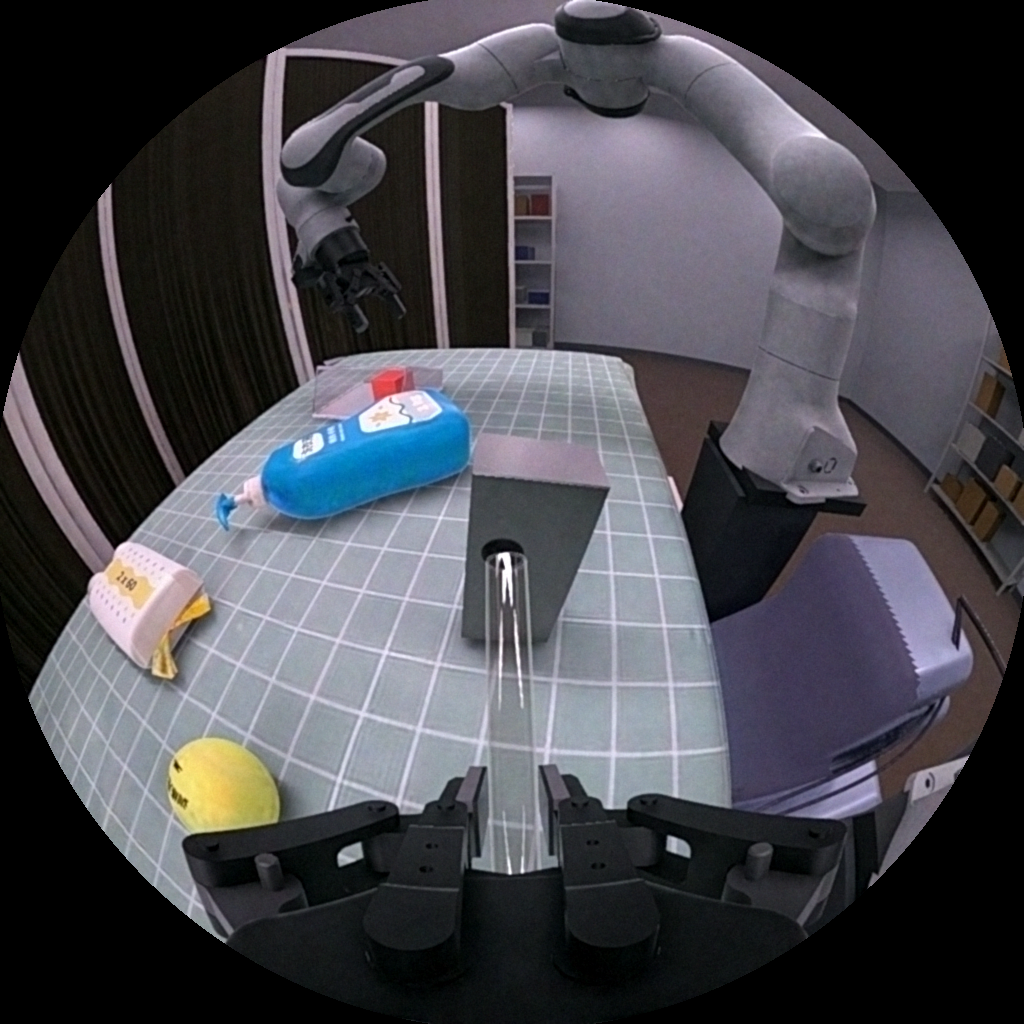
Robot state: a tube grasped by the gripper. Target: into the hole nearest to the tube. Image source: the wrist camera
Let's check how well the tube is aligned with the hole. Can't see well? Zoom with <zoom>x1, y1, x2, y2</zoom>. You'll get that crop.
<zoom>360, 470, 610, 720</zoom>
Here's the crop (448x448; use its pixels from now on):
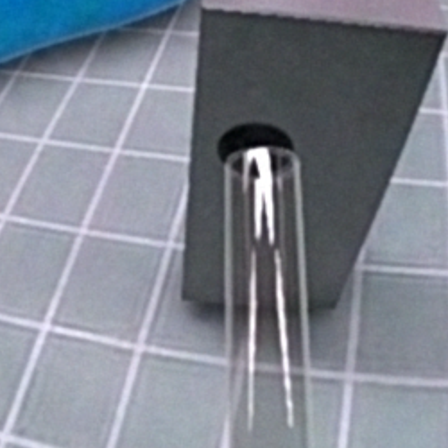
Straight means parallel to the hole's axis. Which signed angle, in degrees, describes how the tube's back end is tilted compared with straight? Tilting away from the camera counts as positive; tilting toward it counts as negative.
+16°
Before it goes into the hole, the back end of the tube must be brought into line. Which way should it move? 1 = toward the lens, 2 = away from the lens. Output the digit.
1
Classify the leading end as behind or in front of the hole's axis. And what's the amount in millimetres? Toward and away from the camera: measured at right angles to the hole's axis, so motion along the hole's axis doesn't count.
0.2 mm behind
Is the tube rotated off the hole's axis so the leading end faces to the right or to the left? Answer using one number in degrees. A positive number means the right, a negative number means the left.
-1
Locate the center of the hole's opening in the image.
(255, 150)
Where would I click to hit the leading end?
(262, 163)
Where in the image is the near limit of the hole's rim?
(255, 122)
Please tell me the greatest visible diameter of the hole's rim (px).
77
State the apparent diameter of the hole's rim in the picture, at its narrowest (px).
53
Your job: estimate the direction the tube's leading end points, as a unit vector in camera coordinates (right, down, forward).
[-0.03, -0.83, 0.56]
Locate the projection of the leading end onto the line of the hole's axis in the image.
(255, 163)
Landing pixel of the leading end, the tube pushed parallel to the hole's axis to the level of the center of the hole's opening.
(262, 150)
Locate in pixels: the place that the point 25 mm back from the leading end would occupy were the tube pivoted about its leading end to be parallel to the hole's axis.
(262, 241)
